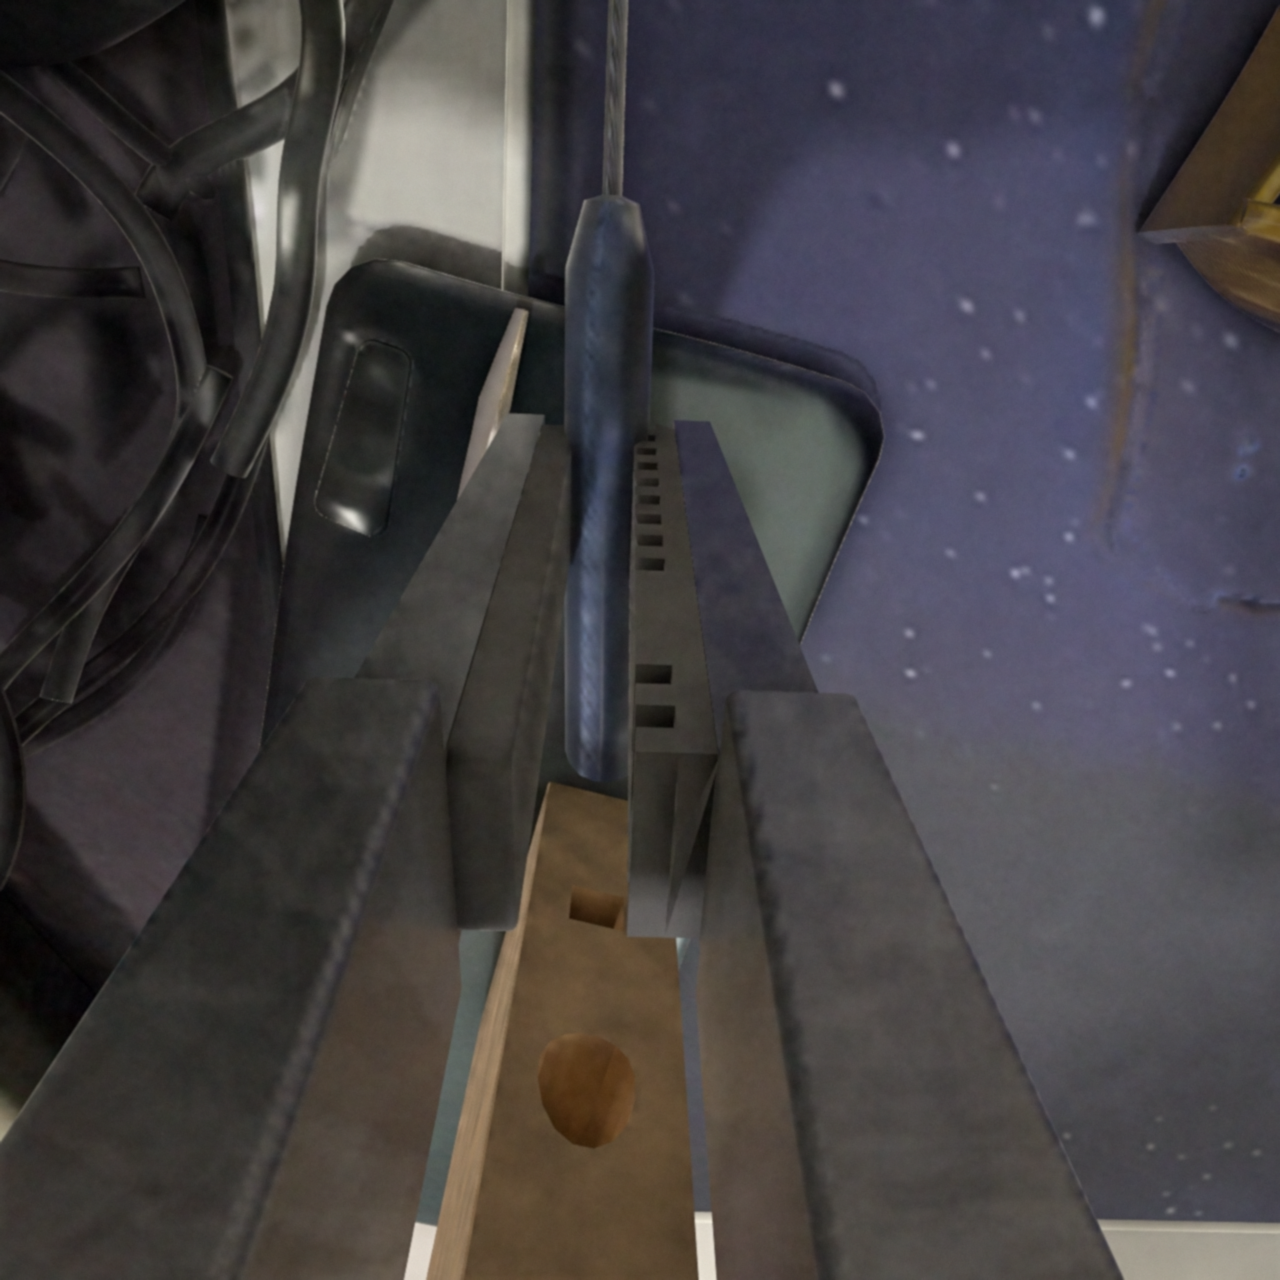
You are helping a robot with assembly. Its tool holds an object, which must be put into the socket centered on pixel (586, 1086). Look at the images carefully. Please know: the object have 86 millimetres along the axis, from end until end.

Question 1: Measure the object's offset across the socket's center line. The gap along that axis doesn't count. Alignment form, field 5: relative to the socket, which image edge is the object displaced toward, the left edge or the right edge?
Left edge

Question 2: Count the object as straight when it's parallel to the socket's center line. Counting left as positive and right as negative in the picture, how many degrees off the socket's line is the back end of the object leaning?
13.9°

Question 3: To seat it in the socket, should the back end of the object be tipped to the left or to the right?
right

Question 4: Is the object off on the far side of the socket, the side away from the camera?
Yes

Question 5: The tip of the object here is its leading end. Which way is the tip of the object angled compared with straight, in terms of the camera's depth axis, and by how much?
Away from the camera, 4.2°

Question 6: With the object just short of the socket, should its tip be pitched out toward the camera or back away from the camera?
Out toward the camera
